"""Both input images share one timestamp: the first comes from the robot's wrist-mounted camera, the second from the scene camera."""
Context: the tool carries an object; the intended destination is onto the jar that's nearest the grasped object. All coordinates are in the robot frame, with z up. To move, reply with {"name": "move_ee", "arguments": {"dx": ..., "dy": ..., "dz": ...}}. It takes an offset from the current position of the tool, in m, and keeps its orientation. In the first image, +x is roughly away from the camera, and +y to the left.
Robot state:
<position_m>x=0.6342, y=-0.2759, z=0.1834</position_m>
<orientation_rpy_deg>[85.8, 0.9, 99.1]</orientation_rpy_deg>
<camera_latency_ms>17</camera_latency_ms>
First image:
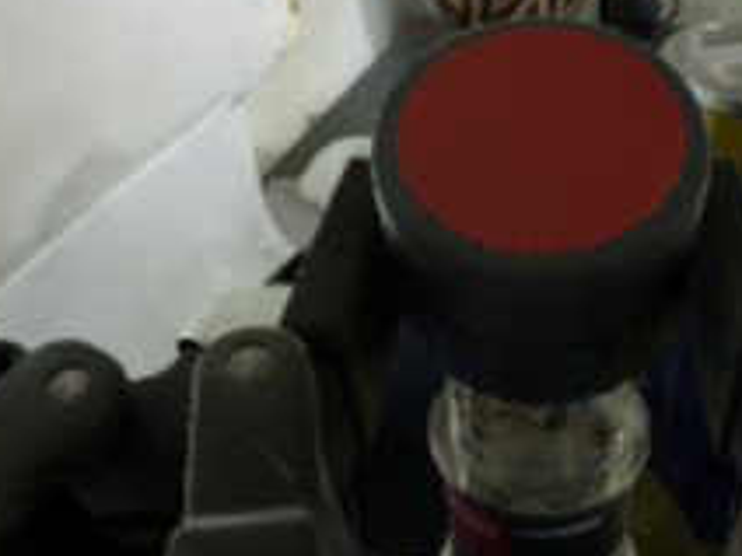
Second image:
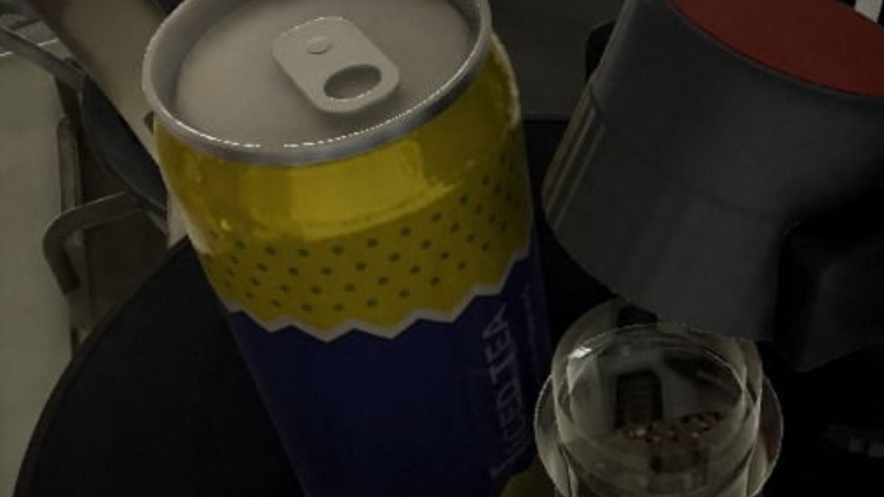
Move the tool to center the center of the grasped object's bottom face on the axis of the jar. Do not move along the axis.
{"name": "move_ee", "arguments": {"dx": 0.0057, "dy": 0.0010, "dz": 0.0000}}
